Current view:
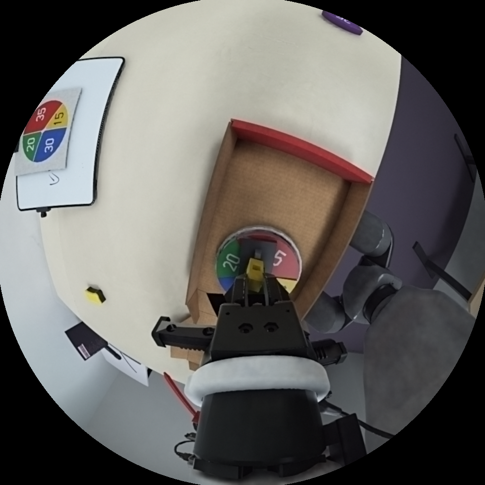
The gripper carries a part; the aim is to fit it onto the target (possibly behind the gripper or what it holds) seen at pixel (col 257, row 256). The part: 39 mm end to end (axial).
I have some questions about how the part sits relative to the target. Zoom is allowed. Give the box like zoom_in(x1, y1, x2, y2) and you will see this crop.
zoom_in(210, 220, 310, 320)
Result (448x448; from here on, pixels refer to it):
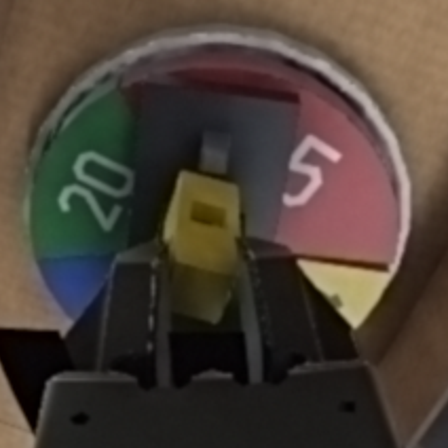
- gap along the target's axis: 2.9 mm
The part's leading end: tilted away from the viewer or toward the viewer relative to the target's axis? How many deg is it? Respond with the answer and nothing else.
away, 1 degree
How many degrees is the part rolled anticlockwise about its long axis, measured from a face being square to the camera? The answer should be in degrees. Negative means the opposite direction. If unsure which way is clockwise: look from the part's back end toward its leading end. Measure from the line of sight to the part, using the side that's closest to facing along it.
-15
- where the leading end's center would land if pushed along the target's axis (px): (202, 196)
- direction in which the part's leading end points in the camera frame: [0.09, -0.35, 0.93]
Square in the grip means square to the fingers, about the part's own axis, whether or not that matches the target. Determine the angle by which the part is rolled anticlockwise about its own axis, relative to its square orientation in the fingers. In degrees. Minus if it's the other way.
-19
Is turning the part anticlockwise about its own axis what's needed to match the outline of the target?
yes
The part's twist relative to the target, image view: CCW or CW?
CW
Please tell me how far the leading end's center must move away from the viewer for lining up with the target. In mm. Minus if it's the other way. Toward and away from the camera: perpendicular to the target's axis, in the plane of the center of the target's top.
-9.3
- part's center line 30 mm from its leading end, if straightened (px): (193, 270)
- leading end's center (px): (201, 202)
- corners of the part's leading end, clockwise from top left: (181, 169), (237, 185), (220, 233), (166, 218)
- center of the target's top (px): (213, 163)
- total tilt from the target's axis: 2 degrees
